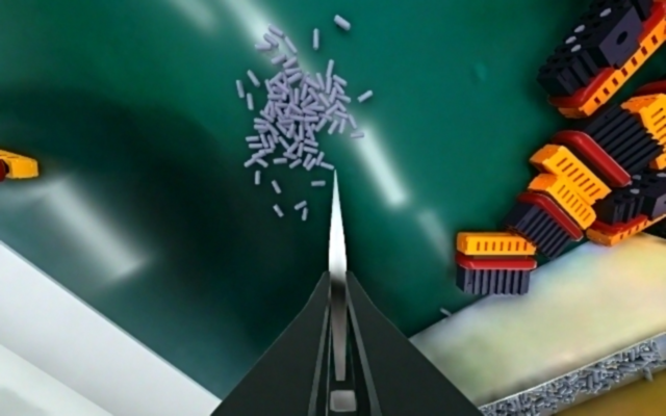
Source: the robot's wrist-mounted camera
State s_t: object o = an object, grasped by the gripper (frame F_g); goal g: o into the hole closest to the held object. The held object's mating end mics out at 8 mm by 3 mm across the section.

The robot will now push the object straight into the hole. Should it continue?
Not yet. Tilt the object's tail end 4° left and 5° toward the camera, pivoting on its leading end. Move the object 8.7 mm toward the camera. Then slide it straight in.
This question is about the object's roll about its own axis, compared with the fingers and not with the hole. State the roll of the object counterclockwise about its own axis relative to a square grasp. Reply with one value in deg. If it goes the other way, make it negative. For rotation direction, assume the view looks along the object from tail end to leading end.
-1
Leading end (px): x=340, y=379
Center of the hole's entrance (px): x=344, y=400
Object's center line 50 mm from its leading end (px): x=338, y=303
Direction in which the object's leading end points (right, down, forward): [0.03, 0.98, 0.18]
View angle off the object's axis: 39°
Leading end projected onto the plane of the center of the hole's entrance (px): x=340, y=383
